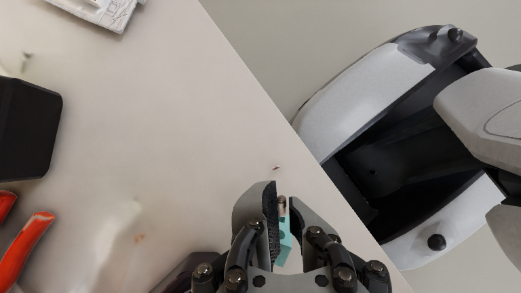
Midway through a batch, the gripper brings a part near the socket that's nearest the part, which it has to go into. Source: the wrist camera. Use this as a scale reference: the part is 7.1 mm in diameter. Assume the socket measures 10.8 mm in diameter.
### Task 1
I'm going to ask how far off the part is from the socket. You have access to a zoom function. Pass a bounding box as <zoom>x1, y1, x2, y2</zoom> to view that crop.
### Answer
<zoom>240, 170, 340, 270</zoom>
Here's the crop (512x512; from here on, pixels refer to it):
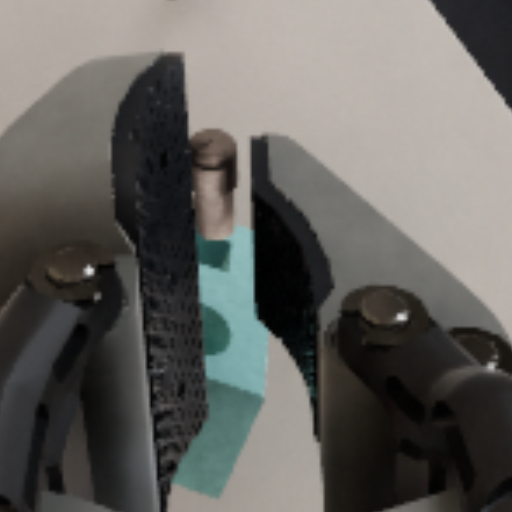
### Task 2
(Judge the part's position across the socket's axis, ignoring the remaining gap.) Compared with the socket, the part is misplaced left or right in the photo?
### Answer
Left
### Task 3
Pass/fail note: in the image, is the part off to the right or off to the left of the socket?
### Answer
Off to the left
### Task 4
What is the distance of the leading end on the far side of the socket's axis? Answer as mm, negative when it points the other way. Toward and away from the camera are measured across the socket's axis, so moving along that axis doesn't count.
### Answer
-2.5
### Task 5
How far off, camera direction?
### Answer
2.5 mm too close to the camera.
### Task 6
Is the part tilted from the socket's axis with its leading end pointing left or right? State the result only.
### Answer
right
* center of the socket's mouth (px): (198, 327)
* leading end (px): (215, 230)
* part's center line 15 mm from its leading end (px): (211, 147)
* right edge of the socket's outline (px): (231, 342)
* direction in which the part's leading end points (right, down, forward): [0.08, 0.90, 0.43]
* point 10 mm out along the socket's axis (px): (217, 279)
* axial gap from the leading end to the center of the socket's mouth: 20.4 mm
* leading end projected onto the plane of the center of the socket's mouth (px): (176, 329)
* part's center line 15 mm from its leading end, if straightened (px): (247, 150)
